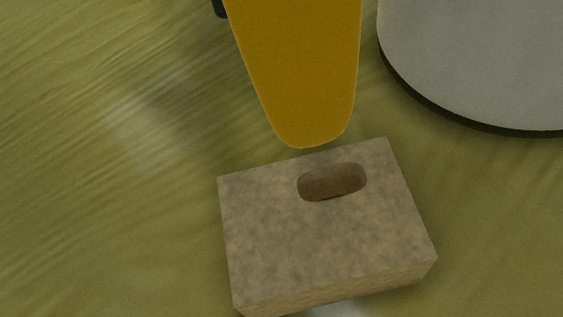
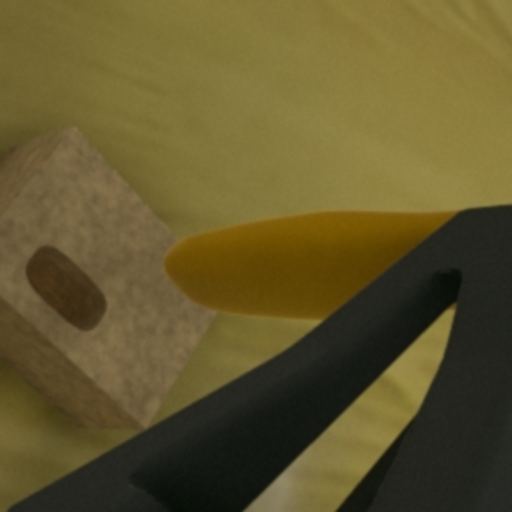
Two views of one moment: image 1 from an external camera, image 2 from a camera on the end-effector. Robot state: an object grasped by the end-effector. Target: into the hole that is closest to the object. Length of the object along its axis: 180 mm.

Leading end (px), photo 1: x=314, y=139
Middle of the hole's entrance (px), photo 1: x=331, y=181
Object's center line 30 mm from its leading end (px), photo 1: x=300, y=43
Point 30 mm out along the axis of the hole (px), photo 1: x=330, y=127
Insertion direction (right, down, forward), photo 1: [0.12, 0.51, 0.85]
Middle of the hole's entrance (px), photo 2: x=67, y=288
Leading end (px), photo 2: x=179, y=276
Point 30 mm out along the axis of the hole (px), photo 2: x=145, y=277
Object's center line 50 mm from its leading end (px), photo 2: x=359, y=266
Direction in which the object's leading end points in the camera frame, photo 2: [-0.67, 0.03, 0.74]
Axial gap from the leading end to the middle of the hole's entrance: 33 mm
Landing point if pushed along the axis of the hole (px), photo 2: x=91, y=289
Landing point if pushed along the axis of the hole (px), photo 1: x=319, y=196
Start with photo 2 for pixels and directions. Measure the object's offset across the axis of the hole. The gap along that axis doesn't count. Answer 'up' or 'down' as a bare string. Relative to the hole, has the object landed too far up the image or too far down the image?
down
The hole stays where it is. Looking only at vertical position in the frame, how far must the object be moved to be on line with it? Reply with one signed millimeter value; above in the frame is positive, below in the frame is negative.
+1 mm
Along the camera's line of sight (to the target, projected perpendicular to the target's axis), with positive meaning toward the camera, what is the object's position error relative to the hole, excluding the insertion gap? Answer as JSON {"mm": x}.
{"mm": -6}
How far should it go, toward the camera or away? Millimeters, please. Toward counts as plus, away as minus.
+6 mm
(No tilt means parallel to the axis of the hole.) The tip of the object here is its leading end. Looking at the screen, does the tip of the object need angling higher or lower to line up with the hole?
Lower
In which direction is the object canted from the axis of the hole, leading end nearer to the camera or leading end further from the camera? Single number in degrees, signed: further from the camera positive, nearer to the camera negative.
1
